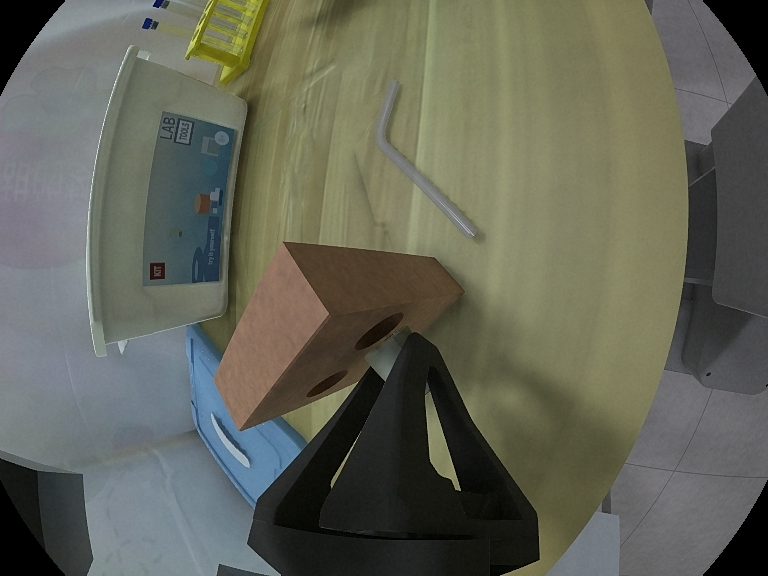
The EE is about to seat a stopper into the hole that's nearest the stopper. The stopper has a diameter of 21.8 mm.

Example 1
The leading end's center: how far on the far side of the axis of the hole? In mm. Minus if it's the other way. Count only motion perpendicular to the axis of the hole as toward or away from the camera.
2.2
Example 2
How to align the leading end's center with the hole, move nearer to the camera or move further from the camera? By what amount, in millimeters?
nearer, 2.2 mm
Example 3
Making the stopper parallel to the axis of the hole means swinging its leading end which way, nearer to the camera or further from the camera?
further
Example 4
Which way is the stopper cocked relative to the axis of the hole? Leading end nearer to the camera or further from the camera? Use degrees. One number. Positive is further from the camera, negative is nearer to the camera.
-14
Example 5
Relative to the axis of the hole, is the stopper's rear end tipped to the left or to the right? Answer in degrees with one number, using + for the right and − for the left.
1
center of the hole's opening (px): (379, 332)
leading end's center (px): (384, 340)
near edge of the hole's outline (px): (374, 325)
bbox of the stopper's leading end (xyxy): [363, 323, 406, 357]
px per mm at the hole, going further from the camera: 0.6
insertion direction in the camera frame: [-0.59, -0.73, 0.34]
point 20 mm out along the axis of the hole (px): (410, 372)
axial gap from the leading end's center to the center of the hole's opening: 3.5 mm
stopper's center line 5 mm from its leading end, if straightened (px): (392, 350)
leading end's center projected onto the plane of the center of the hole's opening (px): (379, 333)
